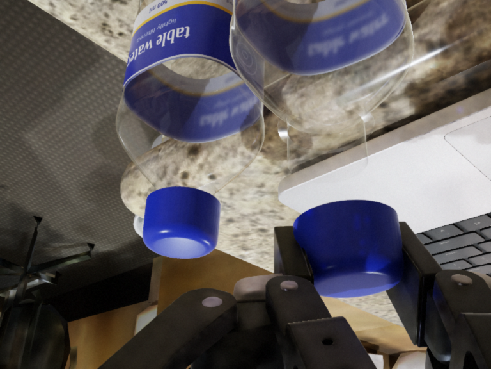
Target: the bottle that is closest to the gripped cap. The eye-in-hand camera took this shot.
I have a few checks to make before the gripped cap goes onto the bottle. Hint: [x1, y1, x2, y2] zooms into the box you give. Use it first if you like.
[230, 109, 490, 369]
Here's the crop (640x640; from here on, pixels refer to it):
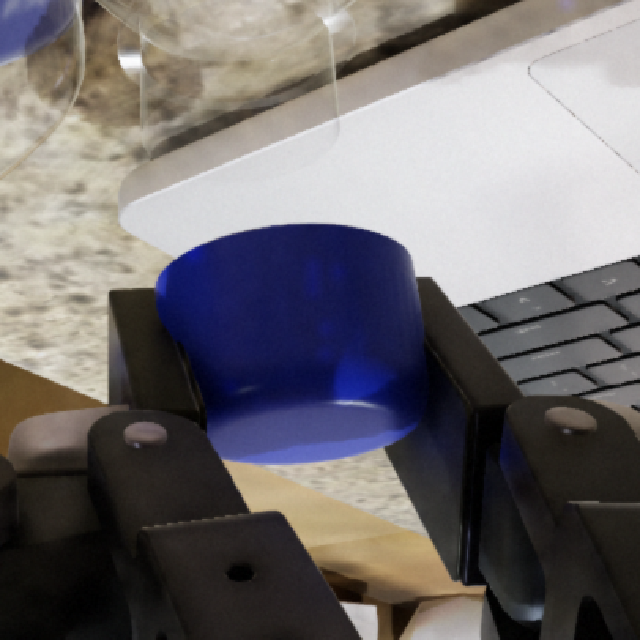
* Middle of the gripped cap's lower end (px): [282, 278]

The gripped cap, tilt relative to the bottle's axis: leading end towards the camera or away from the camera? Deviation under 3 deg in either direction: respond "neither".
neither

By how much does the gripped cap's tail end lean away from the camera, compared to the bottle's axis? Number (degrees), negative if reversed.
1
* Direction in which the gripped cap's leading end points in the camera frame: [-0.03, -0.88, 0.47]
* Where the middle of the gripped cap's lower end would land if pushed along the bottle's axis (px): [272, 140]

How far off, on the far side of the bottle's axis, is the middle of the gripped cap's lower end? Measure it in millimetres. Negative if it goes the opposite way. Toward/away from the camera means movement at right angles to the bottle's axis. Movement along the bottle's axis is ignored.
1.9

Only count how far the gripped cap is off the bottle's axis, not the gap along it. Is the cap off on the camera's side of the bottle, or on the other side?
the other side

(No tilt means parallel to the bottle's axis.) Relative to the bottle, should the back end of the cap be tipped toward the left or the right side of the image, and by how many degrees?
Toward the left side, 3 degrees

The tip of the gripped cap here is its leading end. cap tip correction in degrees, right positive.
3
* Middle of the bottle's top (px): [239, 135]
